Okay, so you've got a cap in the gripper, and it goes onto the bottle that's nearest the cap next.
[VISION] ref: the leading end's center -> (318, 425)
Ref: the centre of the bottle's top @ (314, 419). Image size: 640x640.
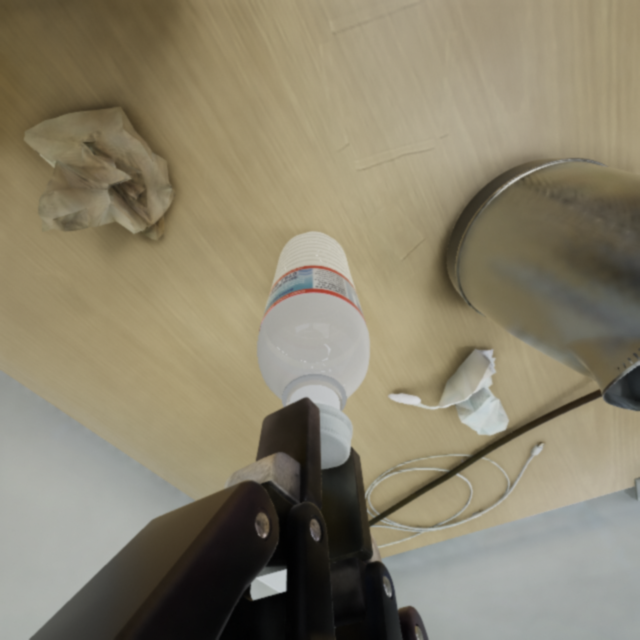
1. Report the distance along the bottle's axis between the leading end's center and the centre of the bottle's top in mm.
3.2 mm
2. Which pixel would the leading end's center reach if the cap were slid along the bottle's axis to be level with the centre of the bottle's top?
(318, 419)
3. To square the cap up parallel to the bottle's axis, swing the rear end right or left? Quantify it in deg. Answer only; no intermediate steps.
right, 9 deg
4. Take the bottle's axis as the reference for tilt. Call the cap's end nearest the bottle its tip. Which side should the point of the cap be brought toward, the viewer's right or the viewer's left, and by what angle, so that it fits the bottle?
The viewer's left, 9°
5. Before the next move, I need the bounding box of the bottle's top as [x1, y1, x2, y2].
[287, 400, 340, 437]
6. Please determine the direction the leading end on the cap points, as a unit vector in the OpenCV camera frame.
[0.13, -0.57, 0.81]
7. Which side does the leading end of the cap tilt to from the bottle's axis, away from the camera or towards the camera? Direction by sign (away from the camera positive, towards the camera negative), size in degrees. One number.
-4
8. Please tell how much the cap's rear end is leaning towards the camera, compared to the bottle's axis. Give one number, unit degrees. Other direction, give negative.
-4
